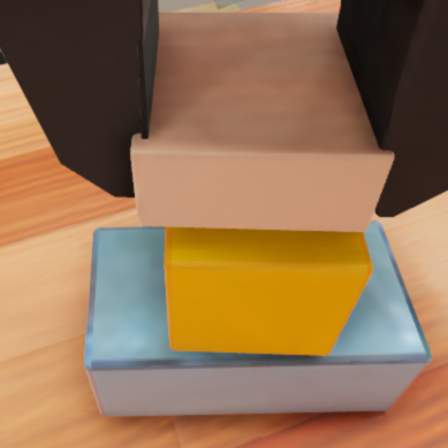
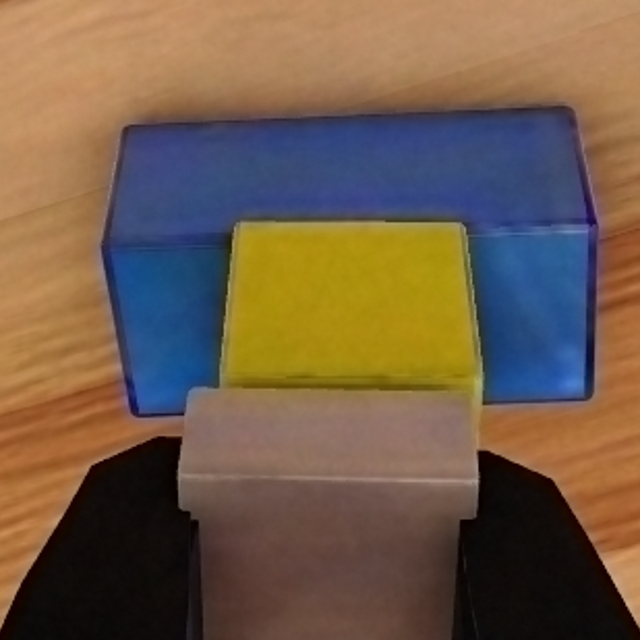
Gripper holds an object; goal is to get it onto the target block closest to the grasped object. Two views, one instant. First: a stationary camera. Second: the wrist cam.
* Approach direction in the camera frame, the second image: [0.02, -0.59, 0.81]
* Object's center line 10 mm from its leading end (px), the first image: [248, 97]
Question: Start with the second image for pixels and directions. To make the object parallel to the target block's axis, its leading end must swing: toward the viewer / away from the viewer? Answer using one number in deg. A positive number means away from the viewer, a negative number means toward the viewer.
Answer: -2.5
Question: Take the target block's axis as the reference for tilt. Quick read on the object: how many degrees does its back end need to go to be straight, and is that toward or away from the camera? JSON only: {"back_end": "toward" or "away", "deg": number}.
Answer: {"back_end": "away", "deg": 2.5}
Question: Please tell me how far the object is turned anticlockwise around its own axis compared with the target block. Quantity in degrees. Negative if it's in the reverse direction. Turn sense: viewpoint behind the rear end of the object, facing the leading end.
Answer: -0.7
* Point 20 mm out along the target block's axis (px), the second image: [351, 614]
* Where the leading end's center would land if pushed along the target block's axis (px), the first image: [241, 168]
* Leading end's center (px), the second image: [328, 497]
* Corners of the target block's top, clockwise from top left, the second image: [217, 376], [486, 377], [473, 576], [227, 574]
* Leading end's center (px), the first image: [243, 147]
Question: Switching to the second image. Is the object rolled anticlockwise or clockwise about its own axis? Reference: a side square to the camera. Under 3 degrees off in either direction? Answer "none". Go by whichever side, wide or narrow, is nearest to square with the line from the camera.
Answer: none
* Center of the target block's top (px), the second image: [351, 480]
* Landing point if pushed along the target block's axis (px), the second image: [329, 465]
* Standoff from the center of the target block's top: 5 mm
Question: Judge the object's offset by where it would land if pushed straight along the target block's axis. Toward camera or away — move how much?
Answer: 2 mm away from the camera.
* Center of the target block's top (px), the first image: [257, 180]
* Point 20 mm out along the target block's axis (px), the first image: [272, 83]
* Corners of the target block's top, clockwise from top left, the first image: [168, 111], [332, 112], [377, 271], [161, 266]
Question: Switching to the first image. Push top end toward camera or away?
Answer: toward
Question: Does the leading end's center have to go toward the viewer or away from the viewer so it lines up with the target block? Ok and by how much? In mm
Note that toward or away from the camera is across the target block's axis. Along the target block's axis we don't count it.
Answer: 2 mm toward
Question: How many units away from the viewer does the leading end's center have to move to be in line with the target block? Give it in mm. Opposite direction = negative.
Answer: -2
